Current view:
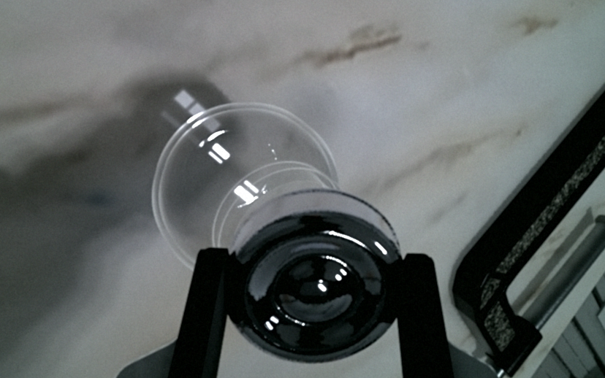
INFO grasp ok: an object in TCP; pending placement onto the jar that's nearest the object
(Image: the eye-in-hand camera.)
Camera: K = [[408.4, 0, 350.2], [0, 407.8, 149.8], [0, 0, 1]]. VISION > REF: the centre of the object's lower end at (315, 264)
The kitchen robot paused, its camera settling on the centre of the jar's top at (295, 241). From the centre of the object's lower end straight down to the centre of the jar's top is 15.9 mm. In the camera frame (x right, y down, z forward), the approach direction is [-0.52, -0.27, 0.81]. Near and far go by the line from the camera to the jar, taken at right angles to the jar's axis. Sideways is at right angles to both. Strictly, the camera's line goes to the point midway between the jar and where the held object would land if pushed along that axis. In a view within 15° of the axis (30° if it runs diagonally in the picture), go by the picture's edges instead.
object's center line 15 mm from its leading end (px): (316, 297)
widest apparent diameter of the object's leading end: 172 px
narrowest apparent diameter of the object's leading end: 146 px
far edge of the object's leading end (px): (357, 321)
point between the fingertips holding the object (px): (317, 255)
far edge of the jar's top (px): (330, 279)
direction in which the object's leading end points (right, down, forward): [-0.10, -0.33, 0.94]
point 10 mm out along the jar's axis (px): (308, 255)
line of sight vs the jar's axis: 37 deg
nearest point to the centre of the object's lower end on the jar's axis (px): (316, 264)
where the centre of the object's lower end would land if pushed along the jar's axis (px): (295, 241)
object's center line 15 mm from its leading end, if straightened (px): (340, 291)
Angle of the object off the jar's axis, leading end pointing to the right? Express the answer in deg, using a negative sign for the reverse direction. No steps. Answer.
22
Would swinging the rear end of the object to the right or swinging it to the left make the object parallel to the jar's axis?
right
